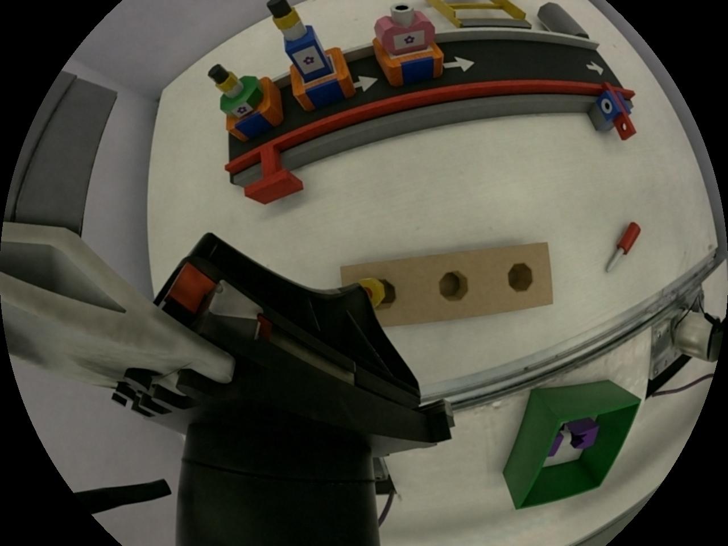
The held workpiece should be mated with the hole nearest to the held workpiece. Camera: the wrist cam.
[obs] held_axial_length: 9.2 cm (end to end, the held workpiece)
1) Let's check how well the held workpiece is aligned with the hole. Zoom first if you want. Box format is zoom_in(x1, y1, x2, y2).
zoom_in(340, 230, 440, 330)
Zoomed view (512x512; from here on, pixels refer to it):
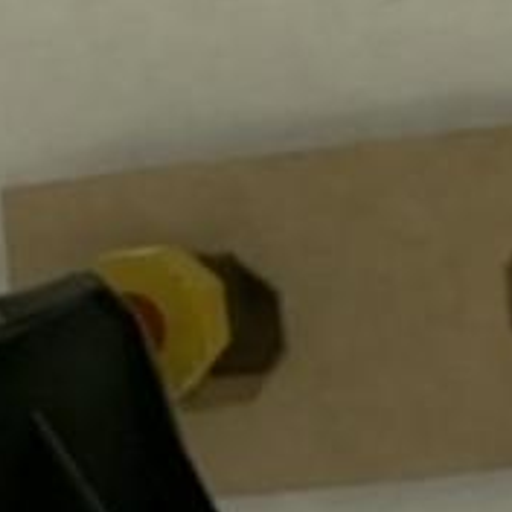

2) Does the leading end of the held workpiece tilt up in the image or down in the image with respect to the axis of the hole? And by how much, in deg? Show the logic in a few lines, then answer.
Leading end at (193, 303)
20 mm back along its center line: (152, 320)
If it were straight, that would be at (174, 311)
The difference has a component of 9.0 px down in the image
At about 6.77 px/mm, that's 9.0 / 6.77 = 1.3 mm
Its rear end leans asin(1.3 / 20) = 4° that way, so its leading end points up in the image
Answer: Up, 4°

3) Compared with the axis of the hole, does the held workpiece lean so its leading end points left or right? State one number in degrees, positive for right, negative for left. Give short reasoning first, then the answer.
Leading end at (193, 303)
20 mm back along its center line: (152, 320)
If it were straight, that would be at (174, 311)
The difference has a component of 22.1 px left
At about 6.7 px/mm, that's 22.1 / 6.7 = 3.3 mm
Its rear end leans asin(3.3 / 20) = 9° that way, so its leading end points right
Answer: 9

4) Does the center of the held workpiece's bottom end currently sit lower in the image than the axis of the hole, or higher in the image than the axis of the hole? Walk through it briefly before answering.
Leading end at (193, 303), hole at (208, 332)
Gap along the axis ≈ 4.0 mm
Pushed straight in, it lands at (197, 301)
Its miss has a component of 30.7 px up in the image
Scale that way ≈ 6.03 px/mm
Offset = 30.7 / 6.03 = 5.1 mm
Answer: Higher

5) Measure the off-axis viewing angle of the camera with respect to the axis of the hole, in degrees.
9°

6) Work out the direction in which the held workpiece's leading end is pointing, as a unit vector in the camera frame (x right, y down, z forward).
[0.35, -0.07, 0.93]

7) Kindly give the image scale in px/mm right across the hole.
6.0

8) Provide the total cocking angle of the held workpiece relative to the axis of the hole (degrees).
10°

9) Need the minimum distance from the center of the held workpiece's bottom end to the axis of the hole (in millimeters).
5.4 mm
